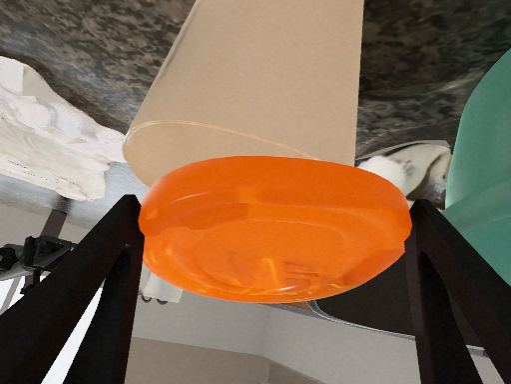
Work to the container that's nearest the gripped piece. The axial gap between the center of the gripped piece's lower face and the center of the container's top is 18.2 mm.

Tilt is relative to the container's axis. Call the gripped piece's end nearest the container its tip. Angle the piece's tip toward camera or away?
toward

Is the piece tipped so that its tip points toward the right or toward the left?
Its tip points toward the left.

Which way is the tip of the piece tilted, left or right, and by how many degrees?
Left, 10 degrees

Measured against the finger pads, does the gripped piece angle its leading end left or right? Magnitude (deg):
0 degrees

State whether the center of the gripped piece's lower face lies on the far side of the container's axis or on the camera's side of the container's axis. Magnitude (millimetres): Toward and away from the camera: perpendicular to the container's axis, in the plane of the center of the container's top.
Far side, 2.8 mm

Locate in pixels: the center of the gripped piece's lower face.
[262, 246]

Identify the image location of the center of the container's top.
[230, 195]

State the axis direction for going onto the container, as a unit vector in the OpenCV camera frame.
[0.23, -0.92, 0.31]

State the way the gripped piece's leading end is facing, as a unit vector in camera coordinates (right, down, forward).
[0.04, -0.86, 0.50]

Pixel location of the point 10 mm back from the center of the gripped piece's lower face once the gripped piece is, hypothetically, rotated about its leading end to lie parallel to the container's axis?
[256, 269]

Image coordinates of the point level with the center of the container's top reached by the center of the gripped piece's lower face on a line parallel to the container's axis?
[270, 206]
